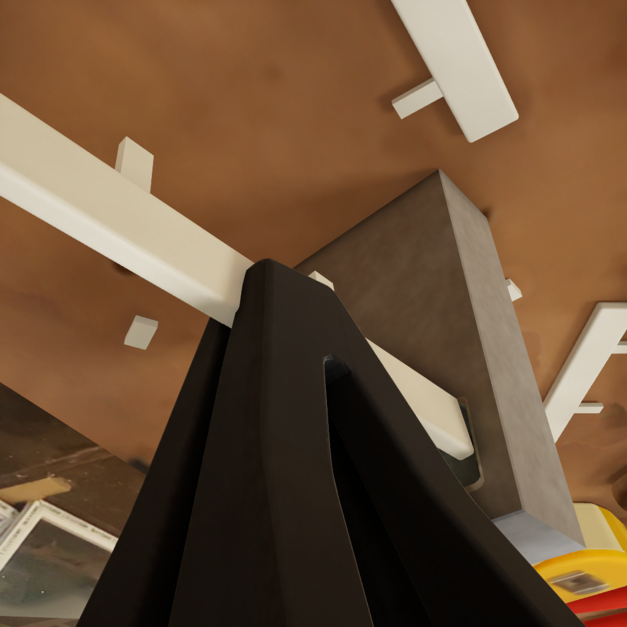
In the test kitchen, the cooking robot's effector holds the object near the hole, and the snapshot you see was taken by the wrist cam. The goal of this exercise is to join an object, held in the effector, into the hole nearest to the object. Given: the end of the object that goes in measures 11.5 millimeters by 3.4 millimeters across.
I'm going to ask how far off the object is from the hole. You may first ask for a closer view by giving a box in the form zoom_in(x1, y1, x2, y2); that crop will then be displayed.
zoom_in(340, 320, 560, 540)
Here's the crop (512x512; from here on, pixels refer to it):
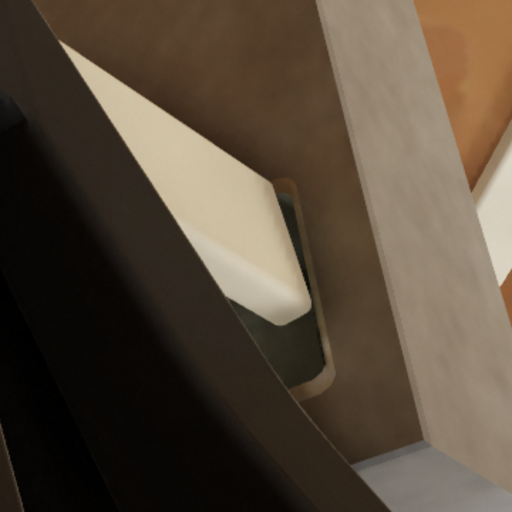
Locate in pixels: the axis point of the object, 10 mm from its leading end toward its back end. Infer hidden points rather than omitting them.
(197, 204)
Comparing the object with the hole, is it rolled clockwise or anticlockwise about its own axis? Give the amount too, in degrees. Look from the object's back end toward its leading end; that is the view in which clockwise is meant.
Anticlockwise, 6 deg
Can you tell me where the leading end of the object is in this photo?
(277, 254)
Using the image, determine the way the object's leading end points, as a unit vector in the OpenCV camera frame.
[0.68, 0.45, 0.57]
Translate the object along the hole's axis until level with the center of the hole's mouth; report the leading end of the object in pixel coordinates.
(284, 259)
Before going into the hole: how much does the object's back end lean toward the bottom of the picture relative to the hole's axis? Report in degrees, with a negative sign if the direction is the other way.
+1
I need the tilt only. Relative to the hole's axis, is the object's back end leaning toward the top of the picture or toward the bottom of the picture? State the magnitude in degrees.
Down, 1 deg
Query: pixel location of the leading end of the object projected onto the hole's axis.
(259, 288)
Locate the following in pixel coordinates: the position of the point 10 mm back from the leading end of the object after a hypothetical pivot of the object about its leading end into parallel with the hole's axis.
(199, 202)
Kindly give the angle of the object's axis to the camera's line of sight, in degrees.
39 deg
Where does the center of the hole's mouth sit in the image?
(266, 293)
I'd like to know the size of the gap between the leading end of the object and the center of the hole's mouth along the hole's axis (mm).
1.0 mm
